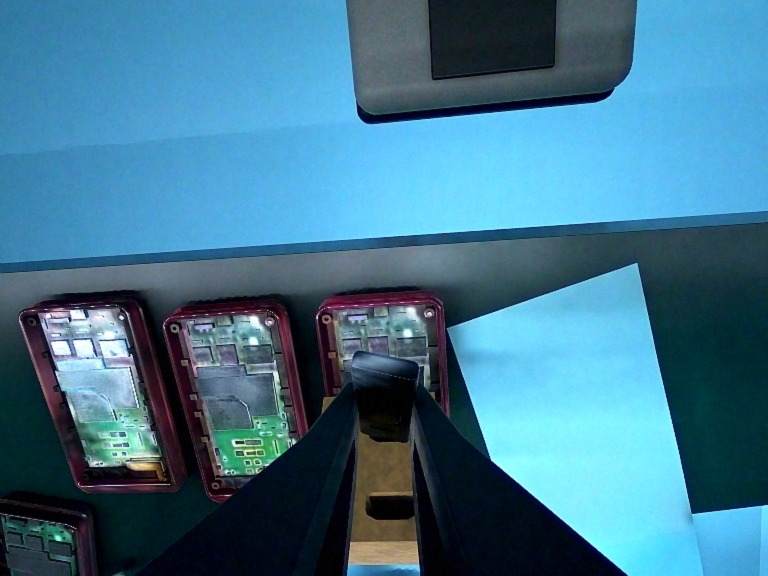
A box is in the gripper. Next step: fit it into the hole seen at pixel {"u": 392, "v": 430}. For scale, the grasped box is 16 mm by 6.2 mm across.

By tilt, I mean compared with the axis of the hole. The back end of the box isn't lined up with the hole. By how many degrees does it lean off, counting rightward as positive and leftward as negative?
+5°
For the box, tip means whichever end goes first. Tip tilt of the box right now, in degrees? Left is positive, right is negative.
+5°
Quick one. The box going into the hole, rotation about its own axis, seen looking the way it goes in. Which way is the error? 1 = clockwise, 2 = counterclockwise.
1
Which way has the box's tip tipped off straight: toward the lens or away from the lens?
Away from the lens, by 7°.
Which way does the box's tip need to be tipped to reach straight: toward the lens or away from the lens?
Toward the lens, by 7°.
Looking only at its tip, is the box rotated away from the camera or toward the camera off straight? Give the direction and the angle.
Away from the camera, 7°
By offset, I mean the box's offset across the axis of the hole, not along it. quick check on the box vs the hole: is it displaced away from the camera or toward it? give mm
toward the camera, 12.8 mm
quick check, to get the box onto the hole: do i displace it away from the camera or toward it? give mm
away from the camera, 12.8 mm
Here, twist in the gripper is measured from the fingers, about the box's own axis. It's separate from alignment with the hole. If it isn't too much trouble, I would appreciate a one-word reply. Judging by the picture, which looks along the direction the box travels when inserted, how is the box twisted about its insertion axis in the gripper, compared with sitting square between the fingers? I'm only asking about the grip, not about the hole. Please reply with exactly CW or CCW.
CW
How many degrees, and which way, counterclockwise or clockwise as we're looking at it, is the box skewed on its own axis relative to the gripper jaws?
13 degrees clockwise
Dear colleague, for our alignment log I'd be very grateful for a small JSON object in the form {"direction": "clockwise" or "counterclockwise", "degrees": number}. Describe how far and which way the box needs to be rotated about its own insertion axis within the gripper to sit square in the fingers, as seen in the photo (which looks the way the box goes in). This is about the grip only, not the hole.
{"direction": "counterclockwise", "degrees": 13}
